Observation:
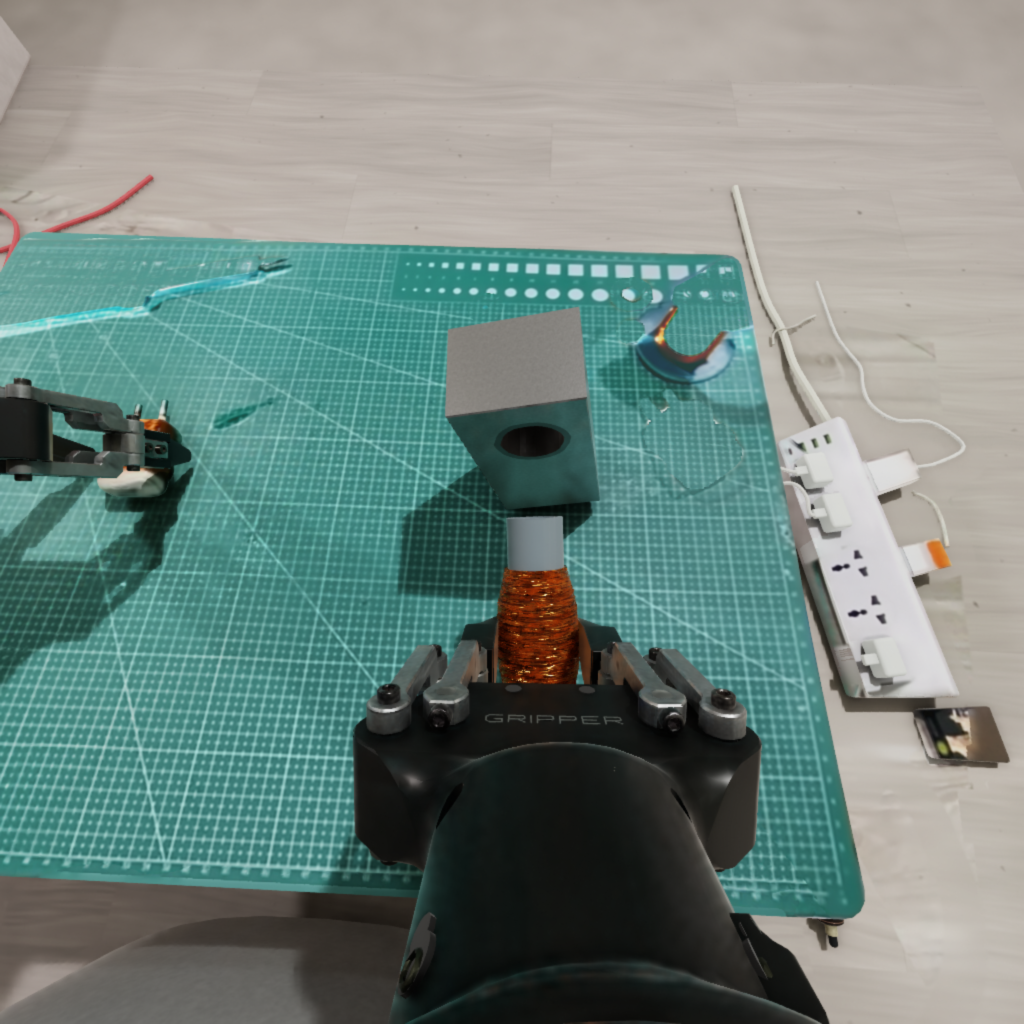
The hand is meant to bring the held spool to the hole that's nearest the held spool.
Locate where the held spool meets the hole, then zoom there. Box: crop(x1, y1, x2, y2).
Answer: crop(370, 360, 760, 750)
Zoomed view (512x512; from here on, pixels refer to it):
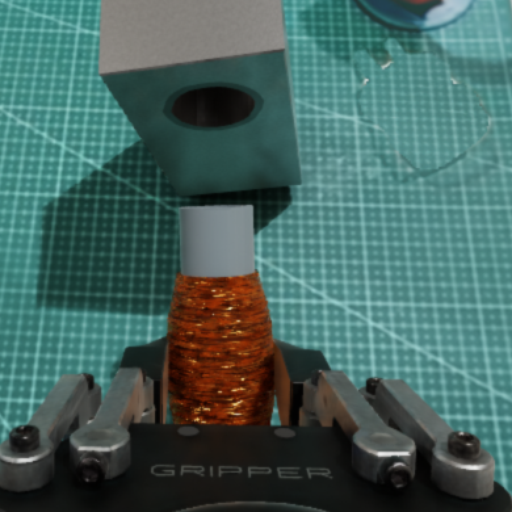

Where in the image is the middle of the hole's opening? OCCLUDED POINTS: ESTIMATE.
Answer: (213, 107)

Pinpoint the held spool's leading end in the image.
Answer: (215, 206)

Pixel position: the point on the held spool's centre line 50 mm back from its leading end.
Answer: (219, 354)

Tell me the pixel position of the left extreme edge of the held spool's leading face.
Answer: (178, 207)

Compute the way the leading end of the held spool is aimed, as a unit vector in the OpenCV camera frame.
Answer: [-0.03, -1.00, -0.02]

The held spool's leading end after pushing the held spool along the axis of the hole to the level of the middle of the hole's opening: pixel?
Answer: (212, 107)

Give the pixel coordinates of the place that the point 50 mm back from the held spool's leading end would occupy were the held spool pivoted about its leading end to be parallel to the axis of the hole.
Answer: (221, 359)

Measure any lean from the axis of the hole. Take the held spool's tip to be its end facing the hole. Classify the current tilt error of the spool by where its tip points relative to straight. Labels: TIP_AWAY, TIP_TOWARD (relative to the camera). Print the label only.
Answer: TIP_TOWARD

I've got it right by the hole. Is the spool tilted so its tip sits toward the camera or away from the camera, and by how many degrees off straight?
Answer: Tip toward the camera, 21°

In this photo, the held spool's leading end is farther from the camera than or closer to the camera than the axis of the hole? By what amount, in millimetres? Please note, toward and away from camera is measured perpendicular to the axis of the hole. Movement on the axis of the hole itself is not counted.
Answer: Closer, 0.1 mm

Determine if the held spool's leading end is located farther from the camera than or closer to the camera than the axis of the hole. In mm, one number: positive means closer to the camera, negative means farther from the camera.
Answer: 0.1

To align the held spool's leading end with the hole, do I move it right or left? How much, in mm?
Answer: Right, 0.4 mm

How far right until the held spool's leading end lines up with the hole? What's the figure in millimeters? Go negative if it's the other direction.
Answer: 0.4

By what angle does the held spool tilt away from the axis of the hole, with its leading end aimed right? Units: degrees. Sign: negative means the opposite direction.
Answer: 1
